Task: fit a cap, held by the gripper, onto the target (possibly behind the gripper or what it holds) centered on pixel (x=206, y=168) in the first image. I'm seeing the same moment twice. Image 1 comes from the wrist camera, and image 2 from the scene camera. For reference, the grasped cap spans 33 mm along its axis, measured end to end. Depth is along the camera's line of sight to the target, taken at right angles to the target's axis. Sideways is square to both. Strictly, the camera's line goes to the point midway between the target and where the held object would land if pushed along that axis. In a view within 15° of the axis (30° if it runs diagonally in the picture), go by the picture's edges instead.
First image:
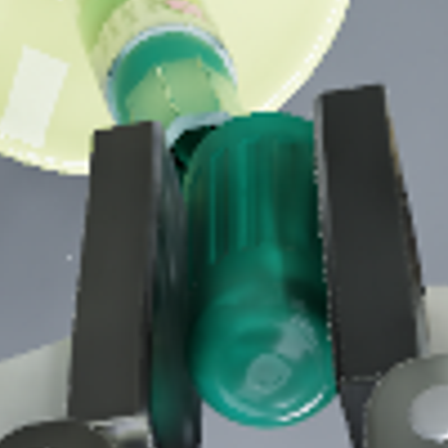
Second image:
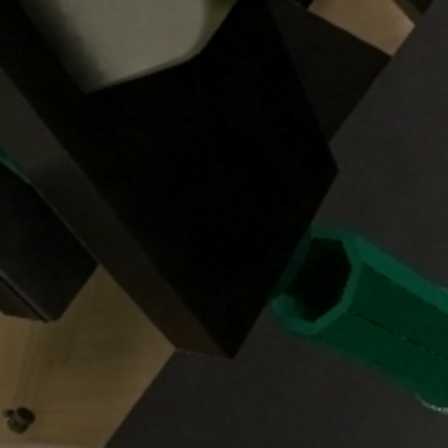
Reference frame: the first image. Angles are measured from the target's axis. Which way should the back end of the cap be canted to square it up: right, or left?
It should be canted right.
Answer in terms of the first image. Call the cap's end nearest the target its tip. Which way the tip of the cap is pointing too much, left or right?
It points too much to the right.
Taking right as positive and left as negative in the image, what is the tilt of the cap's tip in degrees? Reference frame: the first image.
13°
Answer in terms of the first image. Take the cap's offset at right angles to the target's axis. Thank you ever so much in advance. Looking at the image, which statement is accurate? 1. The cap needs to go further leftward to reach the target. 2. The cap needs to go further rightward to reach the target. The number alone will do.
1
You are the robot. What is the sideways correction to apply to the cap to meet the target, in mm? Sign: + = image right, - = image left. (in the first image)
-5 mm
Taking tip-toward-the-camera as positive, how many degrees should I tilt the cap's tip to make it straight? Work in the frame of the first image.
-5 degrees
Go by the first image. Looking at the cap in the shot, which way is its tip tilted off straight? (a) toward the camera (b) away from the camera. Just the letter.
a
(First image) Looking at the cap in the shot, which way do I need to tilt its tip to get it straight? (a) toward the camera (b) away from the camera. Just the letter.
b
